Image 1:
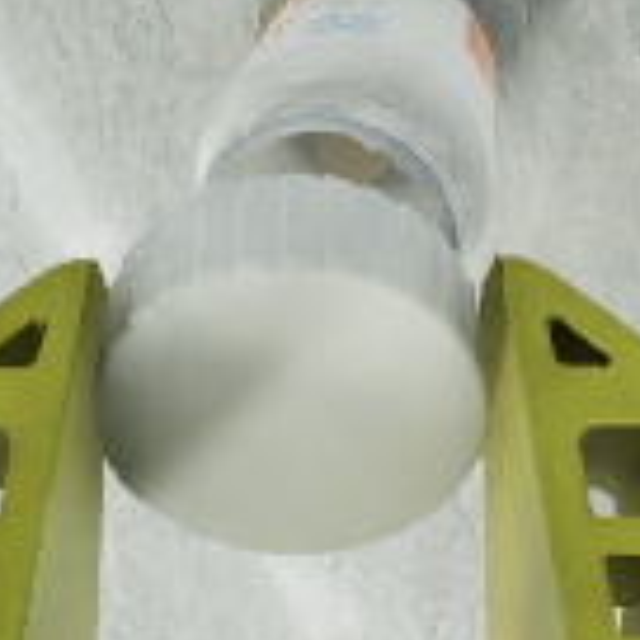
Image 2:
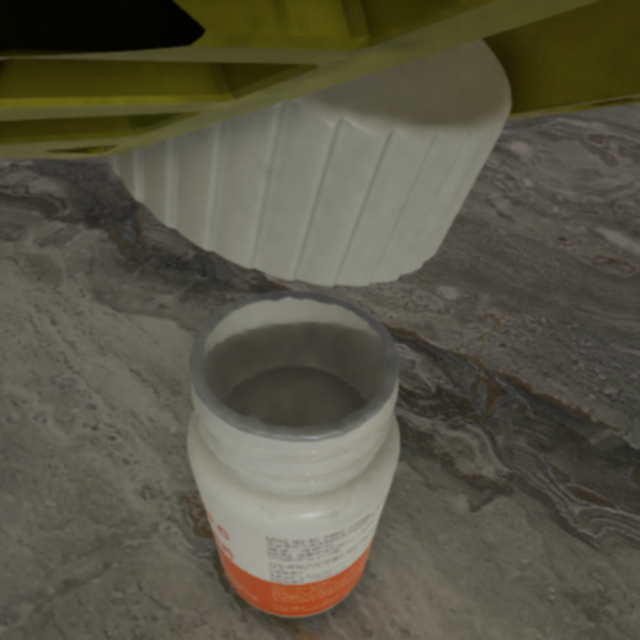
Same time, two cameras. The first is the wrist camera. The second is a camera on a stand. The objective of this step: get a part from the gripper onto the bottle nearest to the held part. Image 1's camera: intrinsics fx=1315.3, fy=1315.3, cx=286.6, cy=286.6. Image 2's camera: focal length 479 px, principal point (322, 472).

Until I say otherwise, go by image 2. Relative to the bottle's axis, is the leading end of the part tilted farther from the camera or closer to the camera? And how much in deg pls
farther, 5 degrees
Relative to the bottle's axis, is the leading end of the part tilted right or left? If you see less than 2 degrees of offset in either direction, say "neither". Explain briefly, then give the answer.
Leading end at (288, 163)
10 mm back along its center line: (310, 66)
If it were straight, that would be at (287, 58)
The difference has a component of 22.5 px right
At about 9.71 px/mm, that's 22.5 / 9.71 = 2.3 mm
Its tail end leans asin(2.3 / 10) = 13° that way, so its leading end points left
Final answer: left
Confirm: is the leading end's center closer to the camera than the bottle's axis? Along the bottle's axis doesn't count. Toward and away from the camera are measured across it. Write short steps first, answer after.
Image 2: leading end at (288, 163), bottle at (295, 354)
Image 1: leading end at (292, 331), bottle at (322, 245)
Let g be the gap along the axis, d the offset away from image 2's camera, and s the offset to the right in image 2
s ≈ -0.9 mm
In image 2 it looks 22.3 mm out along the axis: 0.74 g + 0.68 d = 22.3
In image 1 it looks 10.2 mm out along the axis: 0.41 g - 0.85 d + 0.32 s = 10.2
Solving: g = 28.7 mm, d = 1.5 mm
Final answer: no
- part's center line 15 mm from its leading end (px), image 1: (291, 423)
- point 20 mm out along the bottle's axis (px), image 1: (300, 312)
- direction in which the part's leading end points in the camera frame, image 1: [0.01, -0.60, 0.80]
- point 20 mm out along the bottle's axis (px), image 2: (295, 241)
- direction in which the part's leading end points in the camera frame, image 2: [-0.28, 0.47, 0.83]
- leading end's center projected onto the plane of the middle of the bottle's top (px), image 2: (290, 347)
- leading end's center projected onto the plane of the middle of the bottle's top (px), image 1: (324, 232)
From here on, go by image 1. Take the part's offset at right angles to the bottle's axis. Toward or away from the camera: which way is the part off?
Toward the camera
